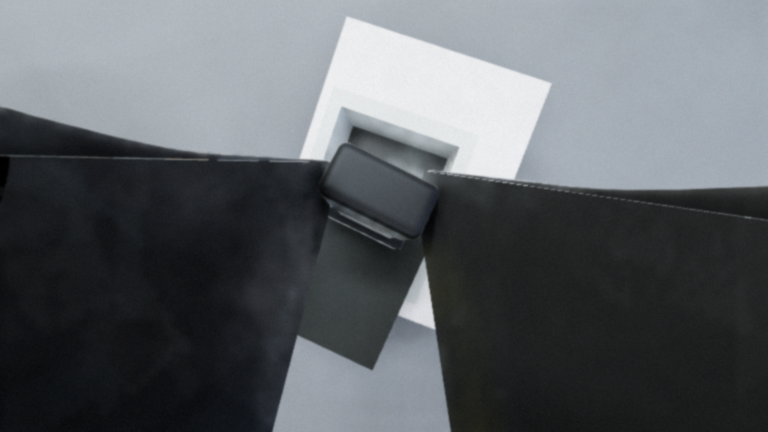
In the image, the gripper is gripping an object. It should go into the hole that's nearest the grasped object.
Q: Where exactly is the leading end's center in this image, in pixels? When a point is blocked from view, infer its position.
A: (346, 261)
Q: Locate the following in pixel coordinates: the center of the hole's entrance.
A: (375, 196)
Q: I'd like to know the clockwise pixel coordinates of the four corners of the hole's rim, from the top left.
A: (341, 106), (459, 147), (408, 284), (295, 242)
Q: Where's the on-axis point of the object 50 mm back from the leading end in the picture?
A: (334, 276)
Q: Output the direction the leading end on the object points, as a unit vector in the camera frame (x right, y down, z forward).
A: [-0.08, 0.11, 0.99]
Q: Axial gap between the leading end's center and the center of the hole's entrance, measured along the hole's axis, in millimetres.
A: Can't tell exactly from nearly end-on: roughly 8 to 22 mm. A look from the side would settle it.
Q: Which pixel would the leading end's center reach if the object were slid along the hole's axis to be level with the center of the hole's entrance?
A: (354, 253)
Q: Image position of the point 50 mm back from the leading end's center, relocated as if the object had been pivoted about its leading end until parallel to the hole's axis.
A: (303, 307)
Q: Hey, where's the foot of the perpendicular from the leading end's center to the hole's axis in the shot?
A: (370, 194)
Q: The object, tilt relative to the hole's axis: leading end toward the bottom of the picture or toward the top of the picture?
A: down
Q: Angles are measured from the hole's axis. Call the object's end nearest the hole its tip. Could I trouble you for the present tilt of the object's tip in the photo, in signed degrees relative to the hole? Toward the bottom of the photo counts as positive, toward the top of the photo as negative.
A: +9°
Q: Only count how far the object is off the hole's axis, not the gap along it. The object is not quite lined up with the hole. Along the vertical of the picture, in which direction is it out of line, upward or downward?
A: Downward
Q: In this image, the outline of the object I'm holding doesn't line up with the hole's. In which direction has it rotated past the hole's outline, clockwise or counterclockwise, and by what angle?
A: Clockwise, 6°.
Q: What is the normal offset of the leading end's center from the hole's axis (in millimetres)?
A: 31.3 mm
